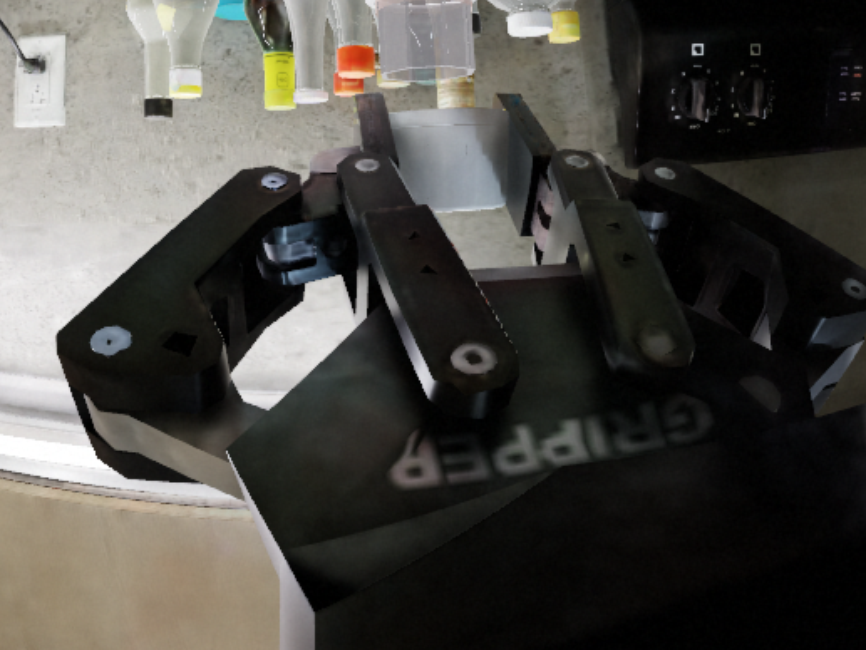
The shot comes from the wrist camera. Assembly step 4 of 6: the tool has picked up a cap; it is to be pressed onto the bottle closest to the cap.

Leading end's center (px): (444, 114)
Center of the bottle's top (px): (427, 74)
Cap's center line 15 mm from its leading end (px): (446, 174)
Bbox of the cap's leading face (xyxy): [379, 107, 508, 121]
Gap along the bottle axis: 12 mm
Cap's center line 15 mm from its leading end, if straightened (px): (446, 174)
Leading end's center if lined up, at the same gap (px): (429, 119)

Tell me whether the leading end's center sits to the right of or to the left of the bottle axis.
Right

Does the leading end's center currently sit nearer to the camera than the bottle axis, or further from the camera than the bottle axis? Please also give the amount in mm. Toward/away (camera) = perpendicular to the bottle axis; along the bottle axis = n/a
Can't tell exactly from this view: somewhere between 18 mm nearer and 5 mm nearer. A closer look or another angle would help.

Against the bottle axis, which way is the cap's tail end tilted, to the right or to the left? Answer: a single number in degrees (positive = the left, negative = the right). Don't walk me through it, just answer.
0
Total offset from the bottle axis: 14 mm
